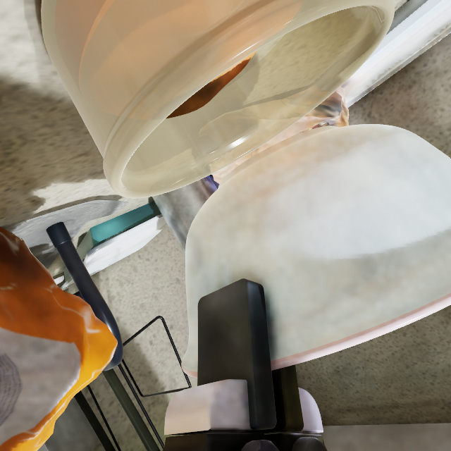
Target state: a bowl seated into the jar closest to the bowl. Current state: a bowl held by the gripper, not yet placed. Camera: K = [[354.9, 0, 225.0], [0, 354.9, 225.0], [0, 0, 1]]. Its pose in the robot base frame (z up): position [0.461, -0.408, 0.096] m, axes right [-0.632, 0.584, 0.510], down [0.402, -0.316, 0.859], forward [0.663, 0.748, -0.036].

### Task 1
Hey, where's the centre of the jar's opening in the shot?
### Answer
(250, 122)
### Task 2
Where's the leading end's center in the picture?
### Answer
(277, 161)
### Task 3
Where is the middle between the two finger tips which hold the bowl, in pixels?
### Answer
(241, 295)
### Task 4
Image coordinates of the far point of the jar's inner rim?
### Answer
(263, 143)
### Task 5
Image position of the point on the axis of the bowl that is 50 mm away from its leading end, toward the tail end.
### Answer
(325, 261)
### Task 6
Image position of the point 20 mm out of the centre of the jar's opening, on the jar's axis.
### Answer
(280, 172)
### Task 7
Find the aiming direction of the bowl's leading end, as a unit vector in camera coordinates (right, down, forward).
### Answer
[-0.41, -0.91, 0.11]
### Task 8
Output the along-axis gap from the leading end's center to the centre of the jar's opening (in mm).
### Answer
11 mm
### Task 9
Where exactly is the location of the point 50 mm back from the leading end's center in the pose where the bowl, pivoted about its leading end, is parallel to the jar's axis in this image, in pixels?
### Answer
(334, 255)
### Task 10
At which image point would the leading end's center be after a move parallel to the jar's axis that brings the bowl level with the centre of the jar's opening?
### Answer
(264, 140)
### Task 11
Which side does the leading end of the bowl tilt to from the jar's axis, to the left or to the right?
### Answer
Right
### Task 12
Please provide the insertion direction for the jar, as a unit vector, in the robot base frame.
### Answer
[0.00, 0.00, -1.00]
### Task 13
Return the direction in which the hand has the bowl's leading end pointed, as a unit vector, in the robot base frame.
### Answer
[-0.03, 0.13, -0.99]
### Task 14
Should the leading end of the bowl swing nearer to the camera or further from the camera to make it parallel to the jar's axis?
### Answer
Nearer
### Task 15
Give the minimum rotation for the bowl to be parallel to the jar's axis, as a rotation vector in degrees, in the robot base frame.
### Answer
[-8, -2, 0]
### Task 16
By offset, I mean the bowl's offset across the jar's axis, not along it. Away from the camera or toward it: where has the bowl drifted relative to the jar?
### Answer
Away from it
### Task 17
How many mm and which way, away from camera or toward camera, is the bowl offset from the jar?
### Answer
43 mm away from the camera.
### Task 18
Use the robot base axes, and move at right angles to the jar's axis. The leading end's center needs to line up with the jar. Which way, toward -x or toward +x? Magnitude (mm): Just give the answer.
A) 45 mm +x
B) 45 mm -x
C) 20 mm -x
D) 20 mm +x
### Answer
C
